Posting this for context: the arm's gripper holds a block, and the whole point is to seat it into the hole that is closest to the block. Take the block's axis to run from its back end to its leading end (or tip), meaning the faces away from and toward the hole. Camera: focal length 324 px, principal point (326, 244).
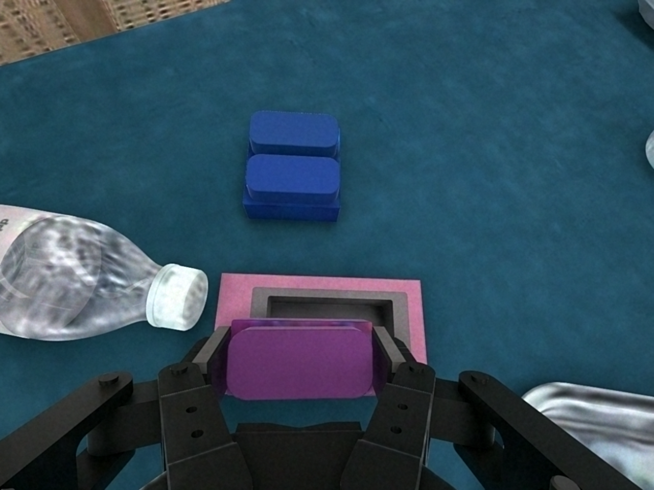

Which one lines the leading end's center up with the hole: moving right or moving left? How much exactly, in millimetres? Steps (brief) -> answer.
Leading end at (302, 350), hole at (330, 332)
Gap along the axis ≈ 5.3 mm
Pushed straight in, it lands at (302, 350)
Its miss has a component of 27.7 px left
Scale that way ≈ 1.94 px/mm
Offset = 27.7 / 1.94 = 14.3 mm
=> right, 14.3 mm

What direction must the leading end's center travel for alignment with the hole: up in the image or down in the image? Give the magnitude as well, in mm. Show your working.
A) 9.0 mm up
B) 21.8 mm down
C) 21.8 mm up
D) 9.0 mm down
Leading end at (302, 350), hole at (330, 332)
Gap along the axis ≈ 5.3 mm
Pushed straight in, it lands at (302, 350)
Its miss has a component of 18.2 px down in the image
Scale that way ≈ 2.02 px/mm
Offset = 18.2 / 2.02 = 9.0 mm
=> A

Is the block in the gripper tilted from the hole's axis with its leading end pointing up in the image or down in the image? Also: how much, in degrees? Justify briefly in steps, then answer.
Leading end at (302, 350)
30 mm back along its center line: (302, 361)
If it were straight, that would be at (303, 348)
The difference has a component of 12.8 px down in the image
At about 2.61 px/mm, that's 12.8 / 2.61 = 4.9 mm
Its back end leans asin(4.9 / 30) = 9° that way, so its leading end points up in the image
=> up, 9°

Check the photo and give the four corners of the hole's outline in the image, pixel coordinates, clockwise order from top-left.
(267, 295), (392, 299), (396, 371), (262, 368)

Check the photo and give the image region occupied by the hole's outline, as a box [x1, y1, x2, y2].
[262, 295, 396, 371]

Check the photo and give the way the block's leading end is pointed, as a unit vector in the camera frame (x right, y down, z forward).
[-0.07, 0.18, 0.98]

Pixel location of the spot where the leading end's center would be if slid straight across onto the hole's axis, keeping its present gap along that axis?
(331, 331)
